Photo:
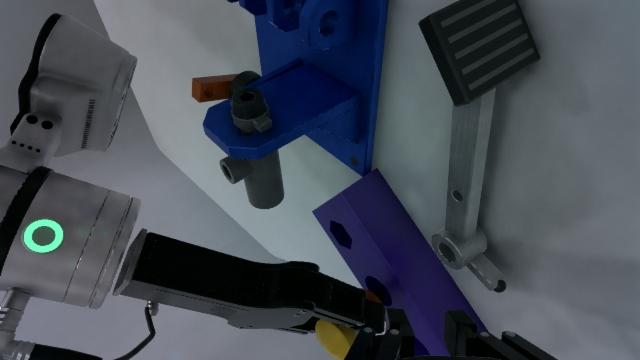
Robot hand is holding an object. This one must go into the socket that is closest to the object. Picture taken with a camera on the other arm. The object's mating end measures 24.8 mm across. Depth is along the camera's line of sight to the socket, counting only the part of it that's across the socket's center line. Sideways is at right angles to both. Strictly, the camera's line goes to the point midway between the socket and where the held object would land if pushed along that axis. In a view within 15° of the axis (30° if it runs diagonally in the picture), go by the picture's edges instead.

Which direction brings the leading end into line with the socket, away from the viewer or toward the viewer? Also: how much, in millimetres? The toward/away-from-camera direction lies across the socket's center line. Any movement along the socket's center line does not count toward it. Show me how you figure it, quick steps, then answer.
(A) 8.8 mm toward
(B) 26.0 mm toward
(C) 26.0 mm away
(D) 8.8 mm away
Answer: Leading end at x=380, y=293, socket at x=378, y=291
Gap along the axis ≈ 3.8 mm
Pushed straight in, it lands at x=384, y=290
Its miss has a component of 5.3 px toward the viewer
Scale that way ≈ 0.6 px/mm
Offset = 5.3 / 0.6 = 8.8 mm
Final answer: D
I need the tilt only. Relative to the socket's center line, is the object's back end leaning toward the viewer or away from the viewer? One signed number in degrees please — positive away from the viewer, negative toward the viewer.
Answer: -13
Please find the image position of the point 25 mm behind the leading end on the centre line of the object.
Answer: x=359, y=315
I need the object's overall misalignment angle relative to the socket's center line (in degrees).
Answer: 13 deg
